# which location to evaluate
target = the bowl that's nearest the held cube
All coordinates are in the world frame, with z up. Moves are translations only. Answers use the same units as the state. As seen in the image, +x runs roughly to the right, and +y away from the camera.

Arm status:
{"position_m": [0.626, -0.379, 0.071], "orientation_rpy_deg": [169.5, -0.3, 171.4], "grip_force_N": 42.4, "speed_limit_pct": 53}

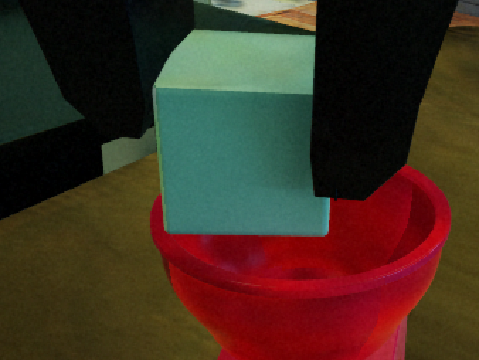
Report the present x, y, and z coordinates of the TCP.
[0.626, -0.379, 0.071]
